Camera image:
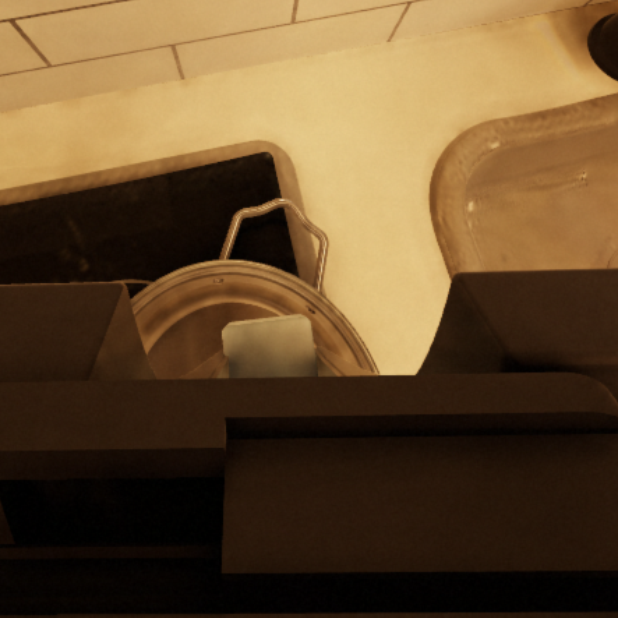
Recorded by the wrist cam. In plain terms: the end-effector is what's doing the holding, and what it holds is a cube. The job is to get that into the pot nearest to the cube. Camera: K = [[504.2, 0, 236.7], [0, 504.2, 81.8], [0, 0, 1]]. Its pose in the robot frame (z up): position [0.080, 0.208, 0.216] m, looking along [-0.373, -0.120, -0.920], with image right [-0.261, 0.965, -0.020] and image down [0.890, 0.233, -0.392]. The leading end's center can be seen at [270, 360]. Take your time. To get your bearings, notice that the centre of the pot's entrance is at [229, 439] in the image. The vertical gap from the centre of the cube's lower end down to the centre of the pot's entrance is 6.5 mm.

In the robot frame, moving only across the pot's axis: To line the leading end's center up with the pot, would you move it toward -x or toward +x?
+x
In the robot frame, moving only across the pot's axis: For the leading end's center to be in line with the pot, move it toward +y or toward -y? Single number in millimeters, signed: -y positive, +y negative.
6.4
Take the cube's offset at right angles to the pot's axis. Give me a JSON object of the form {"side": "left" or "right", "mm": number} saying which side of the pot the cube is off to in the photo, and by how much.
{"side": "right", "mm": 12.4}
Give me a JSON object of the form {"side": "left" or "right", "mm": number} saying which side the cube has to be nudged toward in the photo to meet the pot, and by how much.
{"side": "left", "mm": 12.4}
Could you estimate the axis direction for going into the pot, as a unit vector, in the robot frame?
[0.00, 0.00, -1.00]
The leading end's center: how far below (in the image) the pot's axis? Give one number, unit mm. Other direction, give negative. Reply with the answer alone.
-21.4
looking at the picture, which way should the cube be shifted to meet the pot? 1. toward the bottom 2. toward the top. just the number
1
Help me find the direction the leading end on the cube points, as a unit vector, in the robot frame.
[-0.02, 0.01, -1.00]
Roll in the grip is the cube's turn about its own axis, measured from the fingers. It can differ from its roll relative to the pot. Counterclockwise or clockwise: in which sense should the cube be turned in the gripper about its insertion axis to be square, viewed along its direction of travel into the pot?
Clockwise
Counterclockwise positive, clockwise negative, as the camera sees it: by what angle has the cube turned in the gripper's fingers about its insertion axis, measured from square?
5°
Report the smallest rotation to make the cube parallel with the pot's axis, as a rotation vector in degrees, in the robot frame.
[-1, -1, 0]
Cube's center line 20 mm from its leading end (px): [271, 371]
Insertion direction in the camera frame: [0.02, 0.39, 0.92]
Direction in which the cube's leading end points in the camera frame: [0.04, 0.37, 0.93]
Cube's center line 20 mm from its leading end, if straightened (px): [273, 369]
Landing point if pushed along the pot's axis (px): [269, 358]
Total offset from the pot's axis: 24.7 mm
